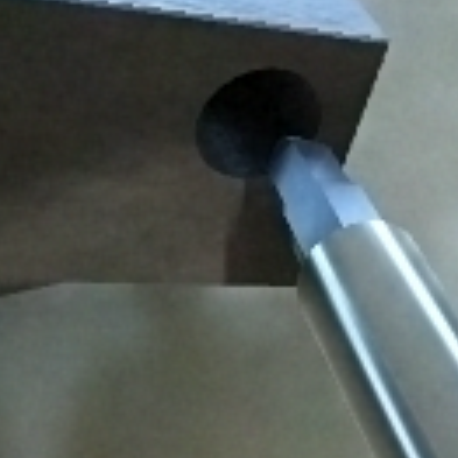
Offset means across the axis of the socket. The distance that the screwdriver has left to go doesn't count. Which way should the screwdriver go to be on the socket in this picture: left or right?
left
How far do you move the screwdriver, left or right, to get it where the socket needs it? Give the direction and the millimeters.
0.9 mm left
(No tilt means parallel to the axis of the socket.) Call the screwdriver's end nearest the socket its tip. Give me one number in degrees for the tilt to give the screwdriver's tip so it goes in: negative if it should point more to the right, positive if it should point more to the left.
+2°
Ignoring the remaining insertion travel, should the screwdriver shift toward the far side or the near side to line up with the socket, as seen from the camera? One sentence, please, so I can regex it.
It should shift toward the near side.
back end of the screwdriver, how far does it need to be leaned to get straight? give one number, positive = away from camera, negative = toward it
+5°
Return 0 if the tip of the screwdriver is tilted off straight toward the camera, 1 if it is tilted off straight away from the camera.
1
